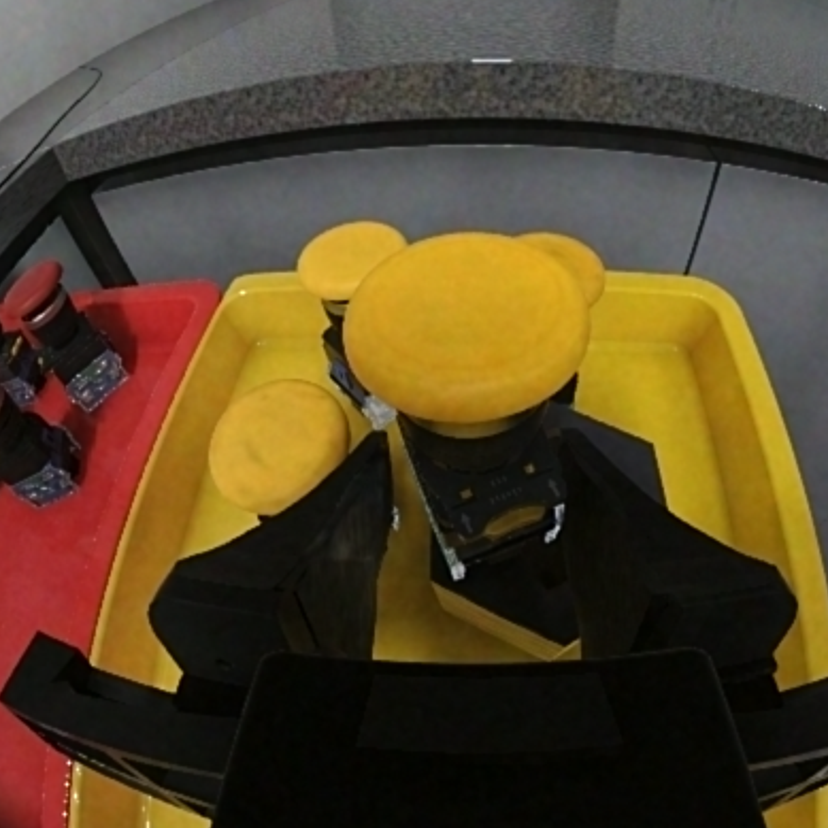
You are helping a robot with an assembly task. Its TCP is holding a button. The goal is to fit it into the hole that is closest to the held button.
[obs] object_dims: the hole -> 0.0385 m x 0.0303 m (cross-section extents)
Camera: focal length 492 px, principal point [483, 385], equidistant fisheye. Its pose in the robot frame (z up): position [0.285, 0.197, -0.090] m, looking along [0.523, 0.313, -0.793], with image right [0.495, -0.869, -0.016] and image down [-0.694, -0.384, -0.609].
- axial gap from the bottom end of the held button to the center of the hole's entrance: 4 mm
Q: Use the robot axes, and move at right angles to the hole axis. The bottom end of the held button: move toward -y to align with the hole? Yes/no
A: yes
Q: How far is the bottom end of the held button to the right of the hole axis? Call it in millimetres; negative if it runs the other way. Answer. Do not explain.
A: -19
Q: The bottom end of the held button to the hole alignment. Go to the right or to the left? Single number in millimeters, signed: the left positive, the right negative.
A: -19
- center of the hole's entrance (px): [553, 507]
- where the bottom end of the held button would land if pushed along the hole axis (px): [482, 514]
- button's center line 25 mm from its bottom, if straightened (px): [479, 465]
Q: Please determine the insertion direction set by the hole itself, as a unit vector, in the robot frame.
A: [0.00, 0.00, -1.00]
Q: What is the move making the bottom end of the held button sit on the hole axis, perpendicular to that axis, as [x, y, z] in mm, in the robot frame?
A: [11.1, -16.2, 0.0]
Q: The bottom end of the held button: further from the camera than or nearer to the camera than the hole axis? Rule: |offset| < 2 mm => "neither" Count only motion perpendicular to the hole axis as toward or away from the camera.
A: nearer
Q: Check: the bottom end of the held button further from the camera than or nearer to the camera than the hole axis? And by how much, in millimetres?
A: 4 mm nearer
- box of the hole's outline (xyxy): [470, 433, 636, 593]
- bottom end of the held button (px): [482, 509]
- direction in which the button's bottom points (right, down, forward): [0.03, 0.62, 0.79]
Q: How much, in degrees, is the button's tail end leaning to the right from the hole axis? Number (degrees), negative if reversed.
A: -1
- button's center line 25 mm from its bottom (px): [477, 464]
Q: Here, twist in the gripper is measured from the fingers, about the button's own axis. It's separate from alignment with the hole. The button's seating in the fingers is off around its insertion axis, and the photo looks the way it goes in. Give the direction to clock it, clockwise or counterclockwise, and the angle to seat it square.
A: clockwise, 22°
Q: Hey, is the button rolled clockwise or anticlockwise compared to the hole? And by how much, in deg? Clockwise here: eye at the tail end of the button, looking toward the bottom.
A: 9° clockwise
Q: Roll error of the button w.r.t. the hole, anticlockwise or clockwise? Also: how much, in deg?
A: 9° clockwise
